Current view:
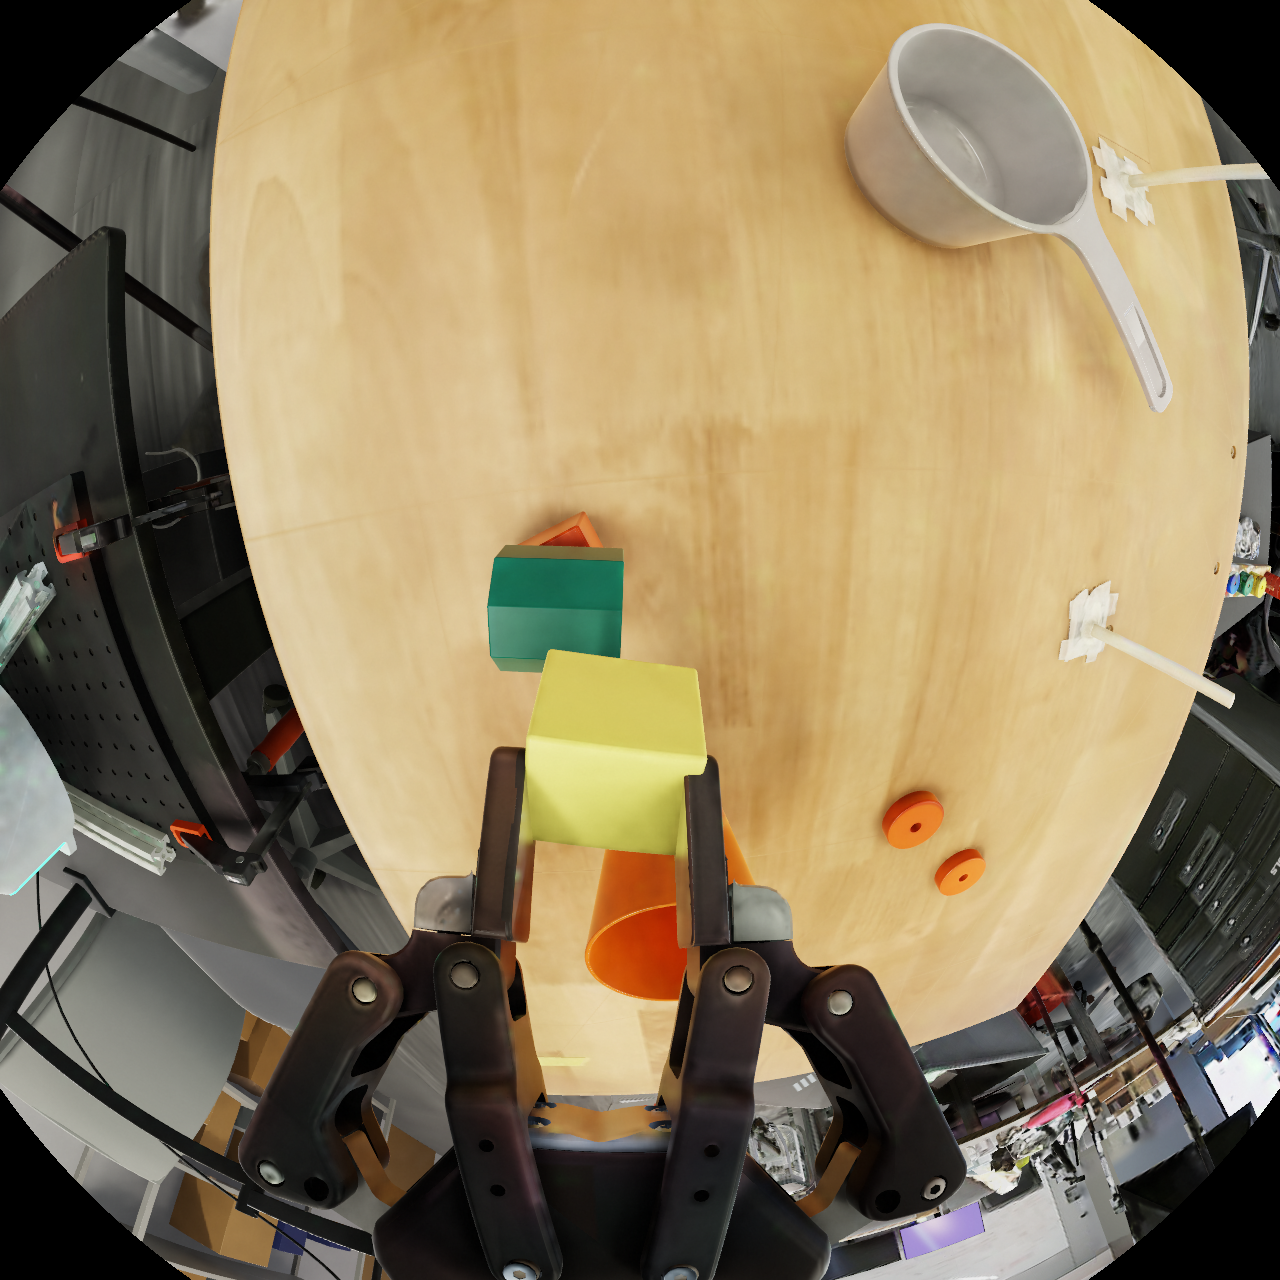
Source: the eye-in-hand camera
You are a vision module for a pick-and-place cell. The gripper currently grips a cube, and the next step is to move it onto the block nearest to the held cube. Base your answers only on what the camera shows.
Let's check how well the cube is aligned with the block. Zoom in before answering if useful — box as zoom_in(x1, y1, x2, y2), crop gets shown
zoom_in(330, 470, 810, 950)
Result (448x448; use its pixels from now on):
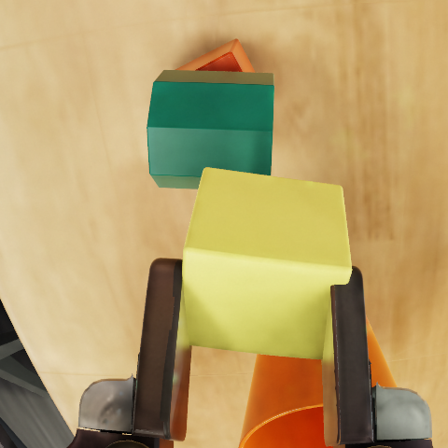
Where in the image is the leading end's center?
(265, 226)
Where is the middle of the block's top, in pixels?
(209, 154)
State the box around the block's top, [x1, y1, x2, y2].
[146, 124, 273, 182]
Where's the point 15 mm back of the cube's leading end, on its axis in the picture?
(263, 261)
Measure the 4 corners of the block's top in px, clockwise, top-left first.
(146, 124), (273, 130), (271, 182), (148, 176)
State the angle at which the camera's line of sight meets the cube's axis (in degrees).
33
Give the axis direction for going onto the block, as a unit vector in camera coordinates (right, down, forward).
[-0.03, -0.40, 0.91]
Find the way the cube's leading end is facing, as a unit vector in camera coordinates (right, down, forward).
[-0.02, -0.43, 0.90]
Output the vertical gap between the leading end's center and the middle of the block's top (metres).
0.0283
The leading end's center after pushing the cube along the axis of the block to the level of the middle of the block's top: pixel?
(266, 177)
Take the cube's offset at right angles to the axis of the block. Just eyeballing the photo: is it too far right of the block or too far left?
It's too far right.
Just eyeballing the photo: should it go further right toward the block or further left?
It should go further left.
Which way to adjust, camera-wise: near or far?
Near.
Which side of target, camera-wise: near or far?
Far.
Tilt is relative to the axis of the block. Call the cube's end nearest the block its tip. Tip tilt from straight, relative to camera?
2° toward the camera.
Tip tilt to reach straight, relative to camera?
2° away from the camera.
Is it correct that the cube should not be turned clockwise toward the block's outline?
Yes
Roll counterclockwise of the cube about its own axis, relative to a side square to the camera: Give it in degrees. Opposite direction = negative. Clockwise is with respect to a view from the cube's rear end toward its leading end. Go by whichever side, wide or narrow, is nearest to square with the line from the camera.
-6
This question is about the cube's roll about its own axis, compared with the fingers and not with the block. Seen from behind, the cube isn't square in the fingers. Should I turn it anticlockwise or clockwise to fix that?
anticlockwise
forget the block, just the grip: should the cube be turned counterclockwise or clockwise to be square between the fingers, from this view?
counterclockwise
